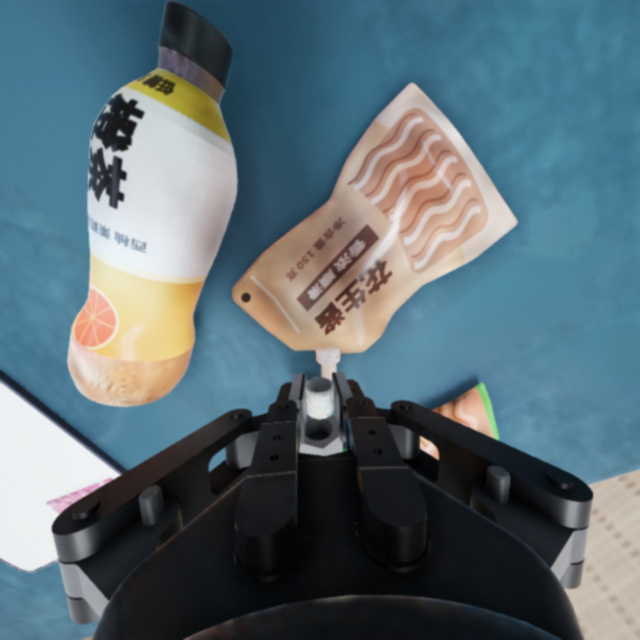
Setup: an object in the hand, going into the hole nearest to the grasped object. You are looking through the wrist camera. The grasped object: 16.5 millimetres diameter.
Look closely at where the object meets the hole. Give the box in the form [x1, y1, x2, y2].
[260, 370, 370, 480]
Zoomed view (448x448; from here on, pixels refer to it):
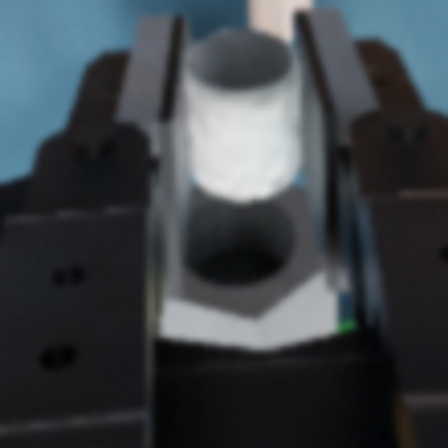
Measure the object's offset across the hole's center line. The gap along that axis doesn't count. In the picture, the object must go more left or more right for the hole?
More left
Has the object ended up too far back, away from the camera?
No
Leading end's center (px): [245, 164]
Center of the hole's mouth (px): [236, 238]
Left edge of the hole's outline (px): [176, 242]
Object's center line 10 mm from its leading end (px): [243, 110]
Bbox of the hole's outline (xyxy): [177, 195, 295, 286]
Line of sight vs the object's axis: 47°
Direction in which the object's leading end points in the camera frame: [0.03, 0.92, 0.40]
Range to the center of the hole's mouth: 17.8 cm
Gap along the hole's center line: 19 mm
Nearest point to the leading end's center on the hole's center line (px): [230, 143]
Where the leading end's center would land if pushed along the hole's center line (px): [250, 261]
